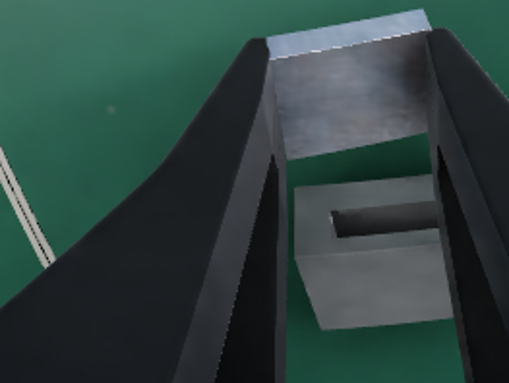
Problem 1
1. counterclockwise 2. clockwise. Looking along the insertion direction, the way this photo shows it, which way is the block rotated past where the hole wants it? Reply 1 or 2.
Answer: 1

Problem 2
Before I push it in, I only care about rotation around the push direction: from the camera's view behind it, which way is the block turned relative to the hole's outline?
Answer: Counterclockwise

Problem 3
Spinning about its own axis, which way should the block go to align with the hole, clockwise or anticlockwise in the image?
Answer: It should go clockwise.

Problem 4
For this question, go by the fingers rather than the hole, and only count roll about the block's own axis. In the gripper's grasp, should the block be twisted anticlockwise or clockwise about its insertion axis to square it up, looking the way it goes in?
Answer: Clockwise

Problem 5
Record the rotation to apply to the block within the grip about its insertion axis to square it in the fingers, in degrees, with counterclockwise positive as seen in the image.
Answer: -10°

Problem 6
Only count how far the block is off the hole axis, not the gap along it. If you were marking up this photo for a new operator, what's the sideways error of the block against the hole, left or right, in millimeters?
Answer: Left, 3.4 mm

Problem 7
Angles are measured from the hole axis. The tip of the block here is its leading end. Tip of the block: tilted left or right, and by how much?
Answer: Left by 4°

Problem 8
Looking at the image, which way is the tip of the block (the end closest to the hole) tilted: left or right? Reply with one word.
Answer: left

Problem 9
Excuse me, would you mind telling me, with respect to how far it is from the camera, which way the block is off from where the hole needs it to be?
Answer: Too near the camera

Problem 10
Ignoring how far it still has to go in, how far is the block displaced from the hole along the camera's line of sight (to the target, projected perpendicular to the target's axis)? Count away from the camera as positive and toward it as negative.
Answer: -5.6 mm

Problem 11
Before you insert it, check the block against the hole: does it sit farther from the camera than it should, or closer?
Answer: Closer
